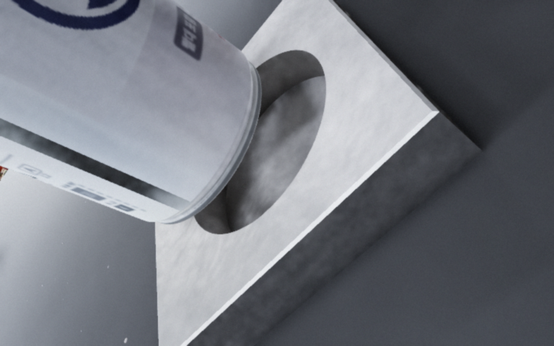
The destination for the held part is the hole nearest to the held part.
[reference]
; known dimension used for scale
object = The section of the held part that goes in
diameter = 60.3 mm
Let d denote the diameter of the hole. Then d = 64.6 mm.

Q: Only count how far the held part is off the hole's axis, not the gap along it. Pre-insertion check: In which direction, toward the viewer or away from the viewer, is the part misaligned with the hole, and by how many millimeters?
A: Away from the viewer, 8.3 mm
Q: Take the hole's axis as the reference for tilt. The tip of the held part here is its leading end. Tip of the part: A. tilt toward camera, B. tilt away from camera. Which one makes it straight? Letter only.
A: A
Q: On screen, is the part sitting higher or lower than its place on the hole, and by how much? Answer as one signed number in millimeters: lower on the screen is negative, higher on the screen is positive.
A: -8.2 mm
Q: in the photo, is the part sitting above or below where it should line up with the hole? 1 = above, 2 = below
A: 2
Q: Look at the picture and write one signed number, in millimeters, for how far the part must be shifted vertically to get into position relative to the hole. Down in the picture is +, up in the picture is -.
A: -8.2 mm
